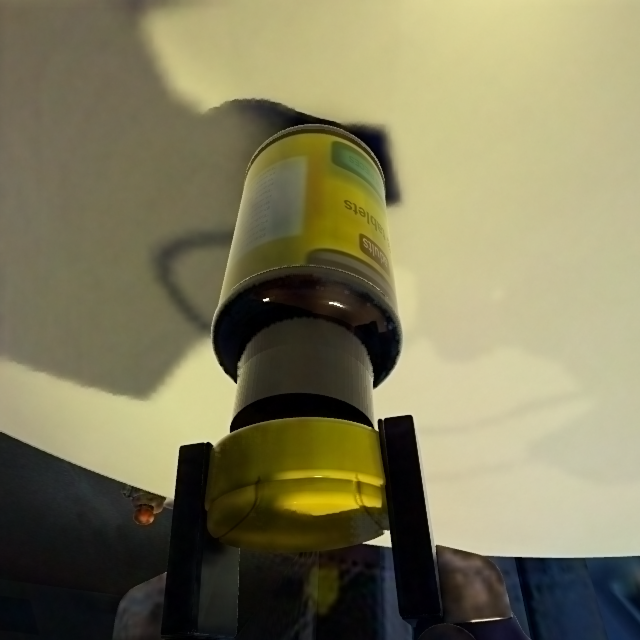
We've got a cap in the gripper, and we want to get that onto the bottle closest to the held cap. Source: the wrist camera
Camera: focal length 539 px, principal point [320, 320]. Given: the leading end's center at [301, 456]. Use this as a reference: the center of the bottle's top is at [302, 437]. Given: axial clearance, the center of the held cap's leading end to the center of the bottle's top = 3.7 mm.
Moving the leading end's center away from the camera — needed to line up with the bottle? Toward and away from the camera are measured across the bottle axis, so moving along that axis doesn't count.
No
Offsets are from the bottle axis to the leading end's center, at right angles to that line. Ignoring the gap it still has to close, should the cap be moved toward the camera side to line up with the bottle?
Yes
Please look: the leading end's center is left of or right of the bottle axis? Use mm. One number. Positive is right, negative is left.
-0.1
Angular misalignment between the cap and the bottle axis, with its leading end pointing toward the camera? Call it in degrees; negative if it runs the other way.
8.1
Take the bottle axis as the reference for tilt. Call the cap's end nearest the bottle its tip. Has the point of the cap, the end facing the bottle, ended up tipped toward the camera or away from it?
Toward the camera
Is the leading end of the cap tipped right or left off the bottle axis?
Left
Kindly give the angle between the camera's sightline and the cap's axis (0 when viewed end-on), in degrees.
68.3 degrees
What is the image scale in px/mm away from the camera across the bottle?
2.4
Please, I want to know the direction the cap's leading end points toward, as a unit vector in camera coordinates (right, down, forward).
[-0.06, -0.81, 0.59]
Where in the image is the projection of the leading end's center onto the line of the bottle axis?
[301, 452]
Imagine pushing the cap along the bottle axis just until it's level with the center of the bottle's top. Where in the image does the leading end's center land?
[301, 442]
